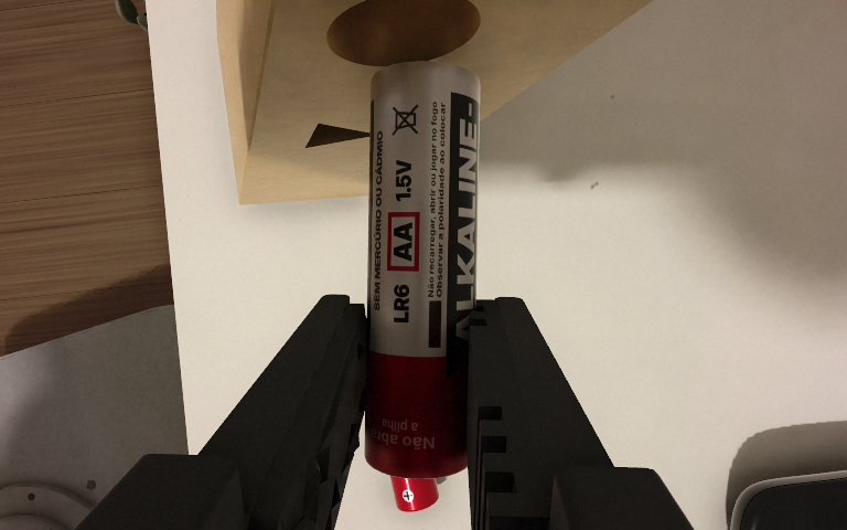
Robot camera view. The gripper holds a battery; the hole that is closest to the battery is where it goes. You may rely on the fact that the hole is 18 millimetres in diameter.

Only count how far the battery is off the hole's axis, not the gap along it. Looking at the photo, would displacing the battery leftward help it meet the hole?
Yes
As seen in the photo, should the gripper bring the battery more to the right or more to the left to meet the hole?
It should bring it more to the left.
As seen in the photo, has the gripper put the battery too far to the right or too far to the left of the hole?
It has put it too far to the right.
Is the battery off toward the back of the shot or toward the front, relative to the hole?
Toward the back
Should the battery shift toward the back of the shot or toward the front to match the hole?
Toward the front
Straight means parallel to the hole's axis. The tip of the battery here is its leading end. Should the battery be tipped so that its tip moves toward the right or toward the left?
Its tip should move toward the left.
